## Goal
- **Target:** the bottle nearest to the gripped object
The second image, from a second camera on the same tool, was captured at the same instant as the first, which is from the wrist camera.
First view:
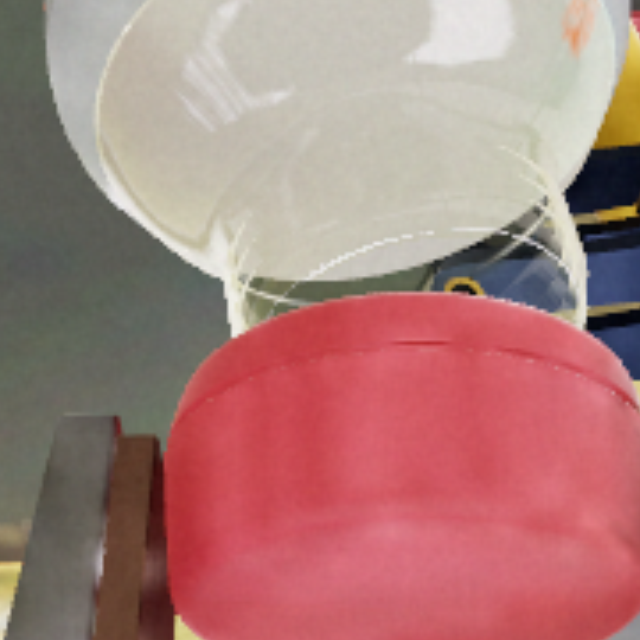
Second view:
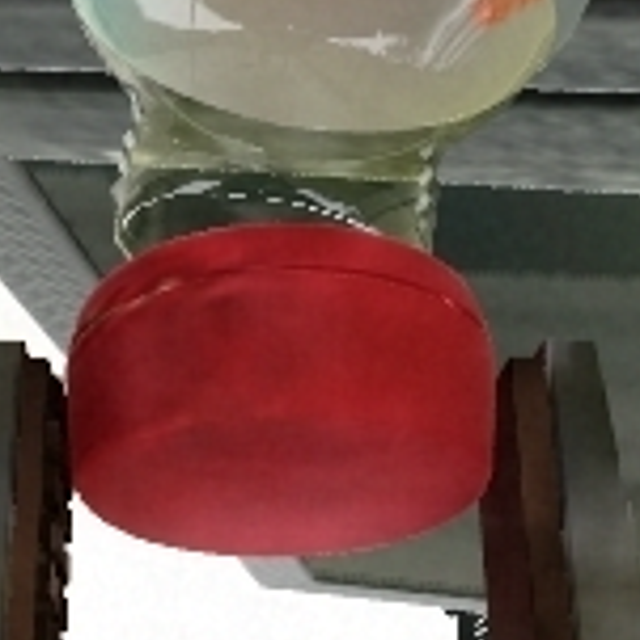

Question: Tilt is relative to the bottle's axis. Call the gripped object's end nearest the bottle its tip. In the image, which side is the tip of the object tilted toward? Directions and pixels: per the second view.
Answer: Left

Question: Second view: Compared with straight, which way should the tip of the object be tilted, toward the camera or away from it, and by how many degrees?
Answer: Toward the camera, 7°

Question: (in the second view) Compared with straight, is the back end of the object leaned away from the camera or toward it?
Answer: Toward the camera

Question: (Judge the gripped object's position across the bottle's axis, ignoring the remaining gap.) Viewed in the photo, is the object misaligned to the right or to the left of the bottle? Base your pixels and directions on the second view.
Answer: Right

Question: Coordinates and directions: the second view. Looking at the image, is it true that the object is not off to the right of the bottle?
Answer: No

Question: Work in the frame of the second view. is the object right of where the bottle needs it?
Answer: yes
